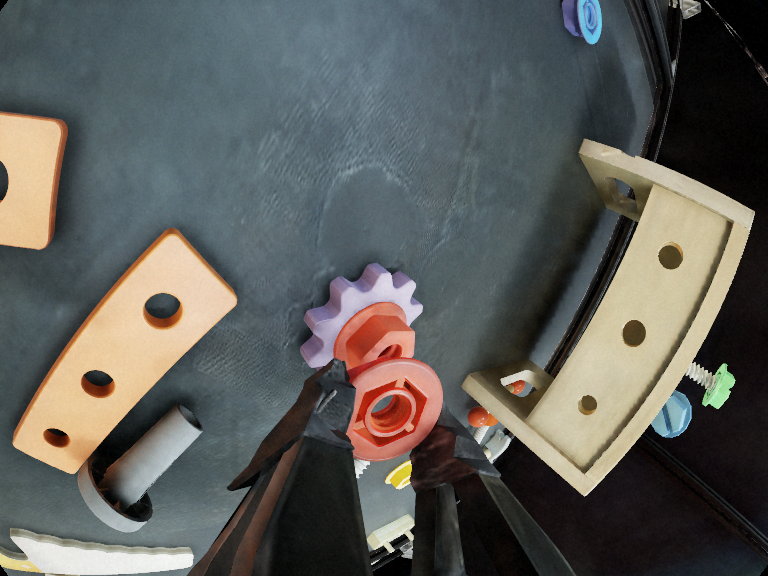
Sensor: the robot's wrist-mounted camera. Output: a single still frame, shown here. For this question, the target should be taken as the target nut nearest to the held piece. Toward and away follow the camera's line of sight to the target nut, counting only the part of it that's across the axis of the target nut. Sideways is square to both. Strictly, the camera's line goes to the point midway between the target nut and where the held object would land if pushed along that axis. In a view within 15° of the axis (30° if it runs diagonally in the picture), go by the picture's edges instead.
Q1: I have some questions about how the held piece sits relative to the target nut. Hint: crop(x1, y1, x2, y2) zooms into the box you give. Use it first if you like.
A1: crop(180, 250, 450, 520)
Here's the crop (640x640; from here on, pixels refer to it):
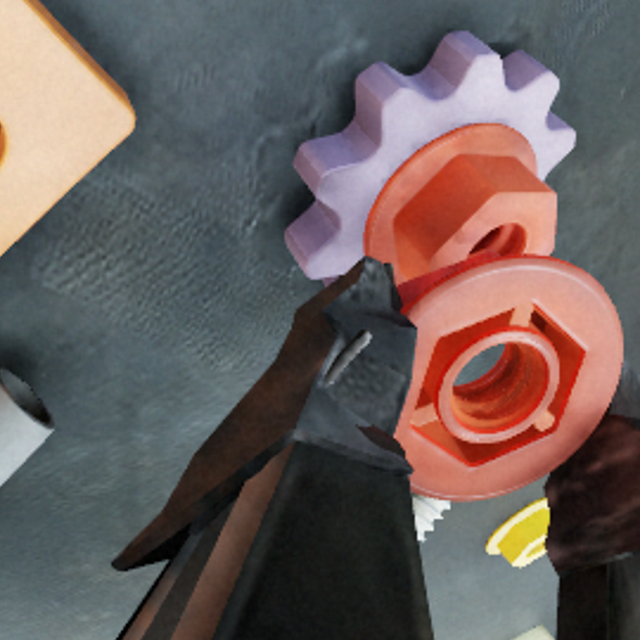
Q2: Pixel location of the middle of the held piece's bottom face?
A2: x=462, y=343
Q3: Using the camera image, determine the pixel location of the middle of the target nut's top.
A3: x=495, y=256
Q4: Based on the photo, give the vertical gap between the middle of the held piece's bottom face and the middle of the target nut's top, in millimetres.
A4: 15 mm
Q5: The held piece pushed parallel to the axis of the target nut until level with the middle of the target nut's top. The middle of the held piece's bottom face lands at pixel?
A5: x=402, y=272
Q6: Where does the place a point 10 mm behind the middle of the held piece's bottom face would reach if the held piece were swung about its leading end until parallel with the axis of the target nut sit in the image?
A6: x=506, y=395
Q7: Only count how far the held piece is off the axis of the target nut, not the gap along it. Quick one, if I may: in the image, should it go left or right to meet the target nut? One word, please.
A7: right
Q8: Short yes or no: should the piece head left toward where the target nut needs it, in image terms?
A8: No
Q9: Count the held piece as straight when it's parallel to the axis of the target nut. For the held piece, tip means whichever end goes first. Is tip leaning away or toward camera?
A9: away
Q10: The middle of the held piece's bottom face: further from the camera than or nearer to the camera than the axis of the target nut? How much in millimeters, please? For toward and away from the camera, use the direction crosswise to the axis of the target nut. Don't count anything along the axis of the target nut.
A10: nearer, 13 mm
